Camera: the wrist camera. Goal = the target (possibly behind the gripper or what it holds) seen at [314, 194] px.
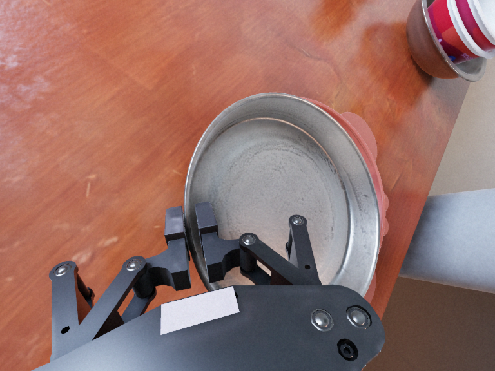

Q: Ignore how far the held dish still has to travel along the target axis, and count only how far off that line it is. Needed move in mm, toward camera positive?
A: -34.4 mm
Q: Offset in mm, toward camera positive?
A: 34.4 mm
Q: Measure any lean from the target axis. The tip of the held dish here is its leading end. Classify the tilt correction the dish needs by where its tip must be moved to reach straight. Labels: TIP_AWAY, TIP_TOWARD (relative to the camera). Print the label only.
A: TIP_AWAY
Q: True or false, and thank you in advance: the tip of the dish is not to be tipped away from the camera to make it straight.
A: False
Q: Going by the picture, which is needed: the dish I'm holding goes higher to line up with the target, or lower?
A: higher
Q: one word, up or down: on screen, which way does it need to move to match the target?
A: up
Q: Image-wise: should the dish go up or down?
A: Up
